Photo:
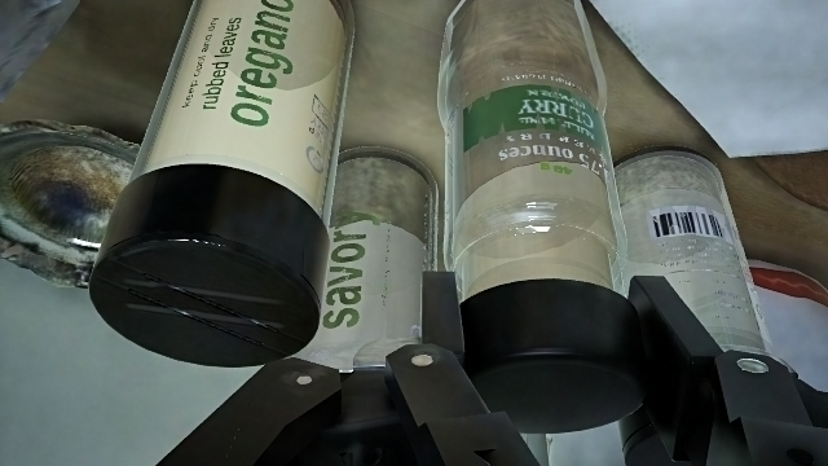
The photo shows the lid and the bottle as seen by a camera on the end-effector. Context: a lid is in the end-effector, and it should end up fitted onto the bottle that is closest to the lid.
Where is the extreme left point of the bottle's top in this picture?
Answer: [453, 315]
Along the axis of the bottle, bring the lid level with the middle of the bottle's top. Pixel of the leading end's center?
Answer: [539, 310]
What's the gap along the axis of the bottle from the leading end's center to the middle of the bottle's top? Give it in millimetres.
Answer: 4.3 mm
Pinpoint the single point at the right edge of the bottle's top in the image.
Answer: [627, 303]
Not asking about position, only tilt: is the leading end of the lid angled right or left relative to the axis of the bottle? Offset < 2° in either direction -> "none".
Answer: none
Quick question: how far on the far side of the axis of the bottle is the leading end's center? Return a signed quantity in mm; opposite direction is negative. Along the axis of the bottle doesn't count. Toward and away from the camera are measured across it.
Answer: 0.2
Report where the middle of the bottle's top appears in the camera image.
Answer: [538, 309]
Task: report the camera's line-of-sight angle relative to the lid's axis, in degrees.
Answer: 62
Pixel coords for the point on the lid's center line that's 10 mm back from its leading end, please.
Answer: [544, 369]
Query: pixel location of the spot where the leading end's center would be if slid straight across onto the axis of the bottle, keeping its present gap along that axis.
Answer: [540, 326]
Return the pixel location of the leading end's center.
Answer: [541, 326]
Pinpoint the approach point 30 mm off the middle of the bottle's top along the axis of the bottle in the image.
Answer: [549, 439]
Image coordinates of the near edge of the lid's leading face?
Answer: [537, 277]
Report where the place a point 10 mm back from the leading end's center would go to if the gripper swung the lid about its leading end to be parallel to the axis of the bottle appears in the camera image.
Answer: [544, 367]
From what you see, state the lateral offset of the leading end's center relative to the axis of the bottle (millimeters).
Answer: 0.2
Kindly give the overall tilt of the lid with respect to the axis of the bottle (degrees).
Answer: 5
